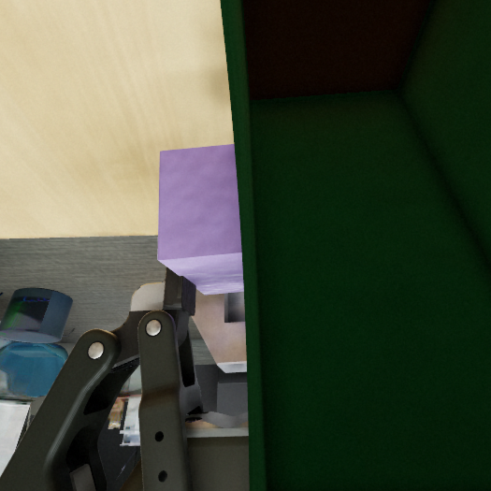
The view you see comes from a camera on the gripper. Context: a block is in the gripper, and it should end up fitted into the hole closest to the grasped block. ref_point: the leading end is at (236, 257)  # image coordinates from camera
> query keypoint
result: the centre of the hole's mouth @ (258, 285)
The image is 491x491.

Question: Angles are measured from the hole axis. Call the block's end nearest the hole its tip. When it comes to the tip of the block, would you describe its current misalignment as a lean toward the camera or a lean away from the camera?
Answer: Away
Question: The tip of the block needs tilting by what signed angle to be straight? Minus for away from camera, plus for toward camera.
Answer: +13.4°
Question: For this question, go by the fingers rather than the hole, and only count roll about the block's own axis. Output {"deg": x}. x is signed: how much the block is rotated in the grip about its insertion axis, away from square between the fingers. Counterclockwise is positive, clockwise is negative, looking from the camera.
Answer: {"deg": 3.0}
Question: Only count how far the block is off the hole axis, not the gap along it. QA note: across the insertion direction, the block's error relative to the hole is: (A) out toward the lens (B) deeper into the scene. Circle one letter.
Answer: B
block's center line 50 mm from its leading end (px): (225, 224)
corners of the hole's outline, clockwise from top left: (224, 256), (289, 252), (298, 318), (224, 322)
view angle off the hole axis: 22.7°
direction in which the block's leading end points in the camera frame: [0.03, 0.33, 0.94]
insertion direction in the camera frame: [0.07, 0.54, 0.84]
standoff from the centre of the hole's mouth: 8 mm
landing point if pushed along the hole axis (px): (237, 264)
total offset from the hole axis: 18 mm
